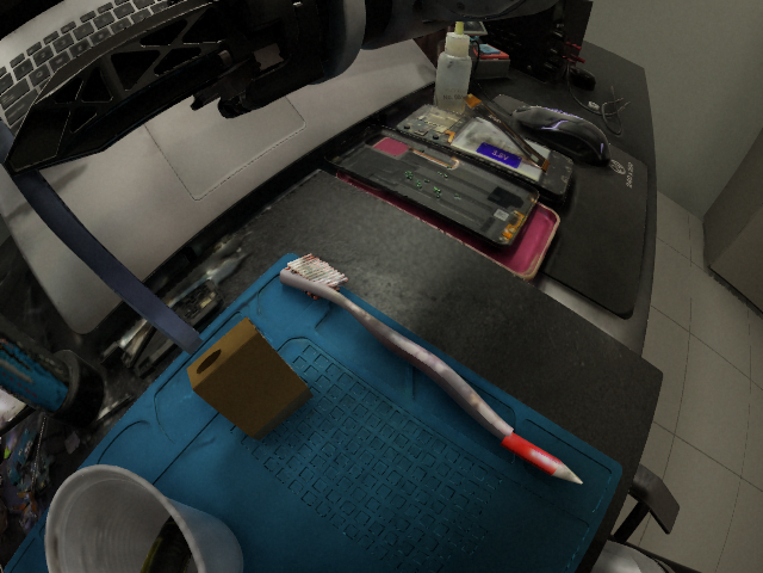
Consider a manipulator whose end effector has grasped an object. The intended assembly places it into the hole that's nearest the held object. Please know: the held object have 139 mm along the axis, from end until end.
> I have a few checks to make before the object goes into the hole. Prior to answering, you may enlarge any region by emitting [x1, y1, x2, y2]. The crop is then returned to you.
[130, 270, 260, 400]
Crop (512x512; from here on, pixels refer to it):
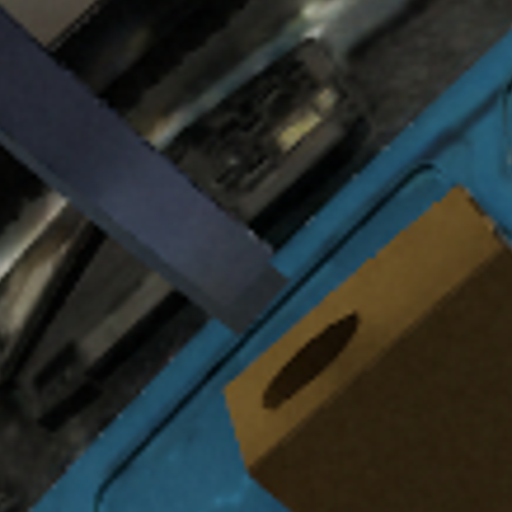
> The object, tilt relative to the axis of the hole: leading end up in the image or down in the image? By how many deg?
6 degrees up
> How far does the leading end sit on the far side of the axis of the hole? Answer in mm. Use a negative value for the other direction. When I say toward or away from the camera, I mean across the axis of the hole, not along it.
-3
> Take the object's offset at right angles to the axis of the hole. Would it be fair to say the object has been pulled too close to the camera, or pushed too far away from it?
pulled
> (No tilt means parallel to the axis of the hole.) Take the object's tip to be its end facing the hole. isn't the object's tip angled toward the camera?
no
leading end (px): x=263, y=305
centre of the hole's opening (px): x=310, y=360
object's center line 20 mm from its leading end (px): x=117, y=181
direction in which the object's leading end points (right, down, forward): [0.39, 0.64, 0.66]
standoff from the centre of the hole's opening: 9 mm
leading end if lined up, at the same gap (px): x=251, y=301
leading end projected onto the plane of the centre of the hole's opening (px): x=323, y=365
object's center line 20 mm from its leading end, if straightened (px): x=129, y=162
